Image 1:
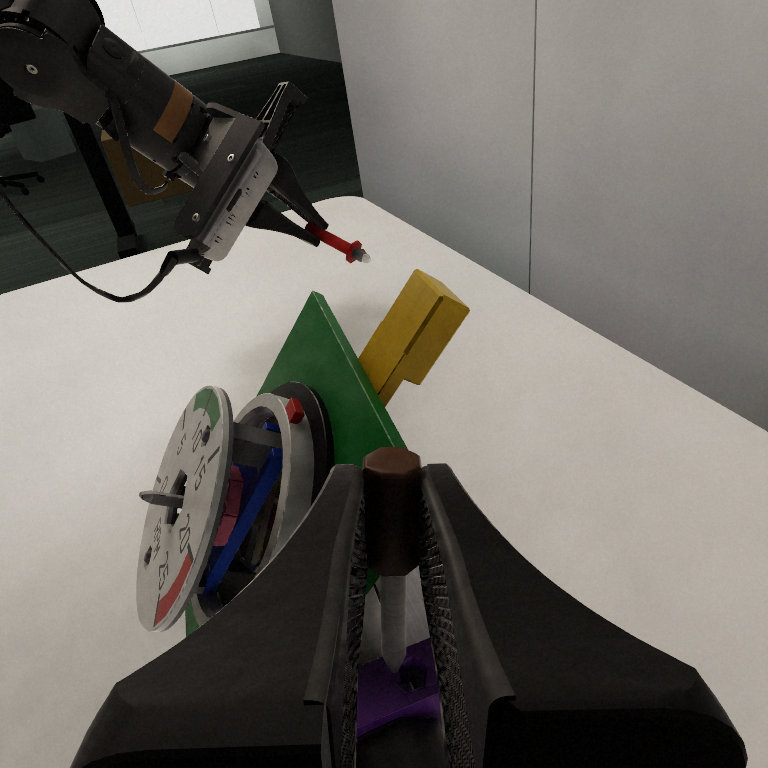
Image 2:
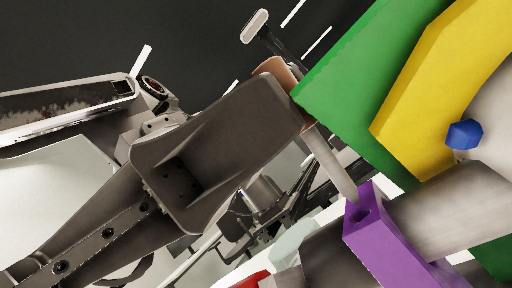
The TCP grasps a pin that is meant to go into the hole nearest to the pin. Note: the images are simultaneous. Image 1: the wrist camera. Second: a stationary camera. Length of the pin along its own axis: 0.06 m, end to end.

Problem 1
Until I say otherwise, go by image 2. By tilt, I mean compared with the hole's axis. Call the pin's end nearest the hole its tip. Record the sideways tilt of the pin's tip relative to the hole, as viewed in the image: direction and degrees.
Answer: Left, 7°

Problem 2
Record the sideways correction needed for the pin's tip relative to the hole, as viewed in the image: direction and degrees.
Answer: Right, 7°

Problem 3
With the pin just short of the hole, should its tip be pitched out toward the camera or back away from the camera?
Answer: Out toward the camera

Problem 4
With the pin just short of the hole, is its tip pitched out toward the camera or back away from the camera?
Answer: Back away from the camera

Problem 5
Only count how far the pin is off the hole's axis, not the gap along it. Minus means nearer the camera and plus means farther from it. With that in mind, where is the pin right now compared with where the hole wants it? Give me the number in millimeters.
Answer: +2.6 mm

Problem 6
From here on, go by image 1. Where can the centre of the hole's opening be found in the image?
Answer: (408, 674)

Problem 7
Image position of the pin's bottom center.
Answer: (394, 669)

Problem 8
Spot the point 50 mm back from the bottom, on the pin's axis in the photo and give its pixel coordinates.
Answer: (392, 500)

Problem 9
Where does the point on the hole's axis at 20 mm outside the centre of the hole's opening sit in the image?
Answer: (398, 631)

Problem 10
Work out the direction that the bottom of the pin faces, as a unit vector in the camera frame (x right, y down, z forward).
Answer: [0.01, 0.92, 0.39]

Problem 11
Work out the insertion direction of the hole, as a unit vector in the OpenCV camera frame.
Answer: [0.14, 0.80, 0.59]

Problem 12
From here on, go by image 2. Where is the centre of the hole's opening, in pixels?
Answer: (359, 214)

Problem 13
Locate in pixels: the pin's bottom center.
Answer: (357, 203)

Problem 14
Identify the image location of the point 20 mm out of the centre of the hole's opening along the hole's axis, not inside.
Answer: (320, 170)

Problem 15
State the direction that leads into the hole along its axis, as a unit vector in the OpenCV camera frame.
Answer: [0.63, 0.76, -0.18]

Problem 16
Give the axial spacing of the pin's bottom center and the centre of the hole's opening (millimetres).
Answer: 2.4 mm

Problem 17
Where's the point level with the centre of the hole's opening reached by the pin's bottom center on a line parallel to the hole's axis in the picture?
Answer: (362, 208)

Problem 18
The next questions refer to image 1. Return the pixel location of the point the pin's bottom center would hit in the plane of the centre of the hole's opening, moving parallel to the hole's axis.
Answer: (395, 674)

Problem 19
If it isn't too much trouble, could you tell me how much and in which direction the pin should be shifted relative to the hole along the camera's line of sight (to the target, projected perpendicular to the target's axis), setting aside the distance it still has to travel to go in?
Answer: 1.0 mm toward the camera
